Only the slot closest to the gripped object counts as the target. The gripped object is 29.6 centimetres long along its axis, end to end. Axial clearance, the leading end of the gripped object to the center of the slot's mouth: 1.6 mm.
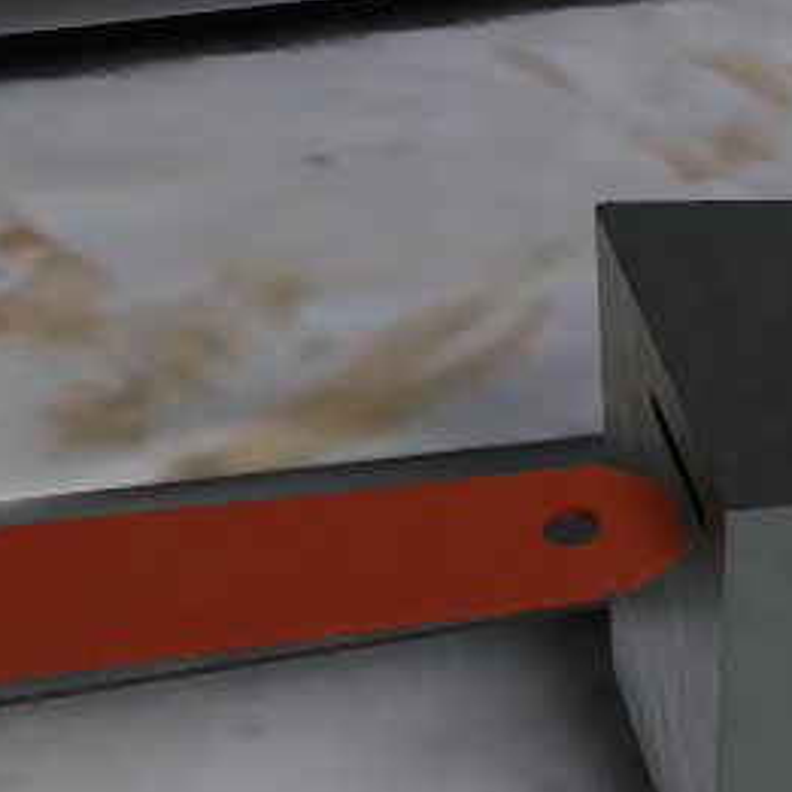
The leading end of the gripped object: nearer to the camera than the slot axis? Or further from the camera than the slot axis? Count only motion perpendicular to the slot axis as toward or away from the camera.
Nearer
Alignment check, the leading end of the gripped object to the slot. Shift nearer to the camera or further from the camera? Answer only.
Further
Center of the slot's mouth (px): (677, 458)
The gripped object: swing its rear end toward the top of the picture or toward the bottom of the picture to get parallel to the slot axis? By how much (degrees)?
Up, 1 degree
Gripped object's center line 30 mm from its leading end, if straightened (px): (183, 569)
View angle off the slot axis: 78 degrees
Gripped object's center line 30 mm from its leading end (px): (191, 575)
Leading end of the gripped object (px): (675, 518)
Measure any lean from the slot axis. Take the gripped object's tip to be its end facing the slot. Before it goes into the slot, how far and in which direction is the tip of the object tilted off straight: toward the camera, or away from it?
5° toward the camera
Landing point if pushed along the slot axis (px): (698, 515)
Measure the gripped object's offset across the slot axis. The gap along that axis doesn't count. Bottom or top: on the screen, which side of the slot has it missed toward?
bottom
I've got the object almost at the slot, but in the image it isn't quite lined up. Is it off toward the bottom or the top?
bottom
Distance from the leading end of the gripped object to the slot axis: 6 mm
